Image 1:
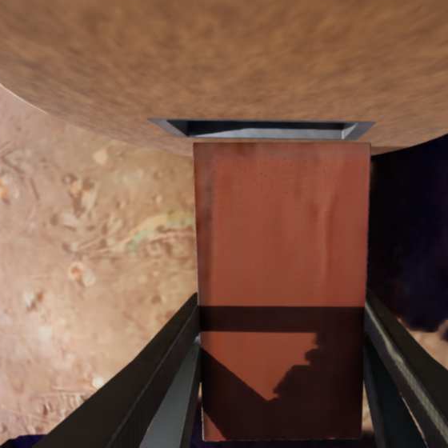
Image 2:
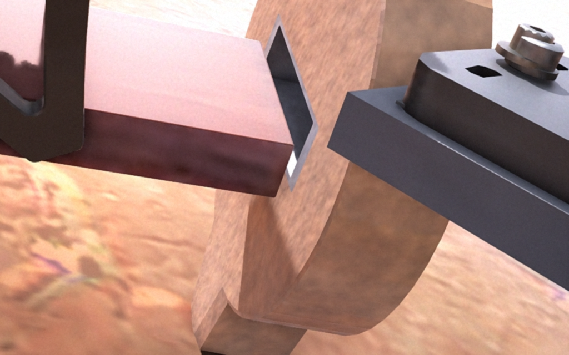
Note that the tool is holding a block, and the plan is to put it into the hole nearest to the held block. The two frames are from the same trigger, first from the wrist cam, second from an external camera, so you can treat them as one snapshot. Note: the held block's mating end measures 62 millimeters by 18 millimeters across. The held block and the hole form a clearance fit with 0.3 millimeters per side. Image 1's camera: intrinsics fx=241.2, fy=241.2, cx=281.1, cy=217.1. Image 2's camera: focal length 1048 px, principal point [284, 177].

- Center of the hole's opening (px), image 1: [264, 130]
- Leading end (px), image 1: [281, 147]
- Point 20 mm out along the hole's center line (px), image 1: [263, 186]
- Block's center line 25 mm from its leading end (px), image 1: [282, 212]
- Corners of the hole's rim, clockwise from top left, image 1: [165, 120], [358, 123], [343, 139], [187, 136]
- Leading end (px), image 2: [268, 114]
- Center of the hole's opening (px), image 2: [284, 96]
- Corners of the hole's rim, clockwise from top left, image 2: [279, 24], [313, 123], [290, 178], [260, 73]
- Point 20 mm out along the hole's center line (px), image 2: [221, 80]
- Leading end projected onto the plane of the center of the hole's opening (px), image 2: [283, 118]
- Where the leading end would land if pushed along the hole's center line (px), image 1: [282, 134]

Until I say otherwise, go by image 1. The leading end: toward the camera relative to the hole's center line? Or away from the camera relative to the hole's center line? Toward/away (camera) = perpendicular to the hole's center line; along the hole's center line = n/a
Away

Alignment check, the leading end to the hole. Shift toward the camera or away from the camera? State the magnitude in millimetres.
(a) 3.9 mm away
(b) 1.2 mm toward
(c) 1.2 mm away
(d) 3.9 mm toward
d

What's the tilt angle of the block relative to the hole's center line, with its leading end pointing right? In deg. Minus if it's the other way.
-1

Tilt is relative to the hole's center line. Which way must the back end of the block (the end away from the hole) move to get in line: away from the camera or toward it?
Toward it

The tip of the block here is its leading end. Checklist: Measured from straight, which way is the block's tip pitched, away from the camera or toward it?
The tip is pitched 3° toward the camera.

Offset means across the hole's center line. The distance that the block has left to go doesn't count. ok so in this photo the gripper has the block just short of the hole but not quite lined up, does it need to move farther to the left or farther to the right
farther to the left

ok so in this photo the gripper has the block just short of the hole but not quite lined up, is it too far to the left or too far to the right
too far to the right

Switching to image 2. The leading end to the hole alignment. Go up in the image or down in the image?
Up

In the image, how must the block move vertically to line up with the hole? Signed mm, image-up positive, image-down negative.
+6.6 mm
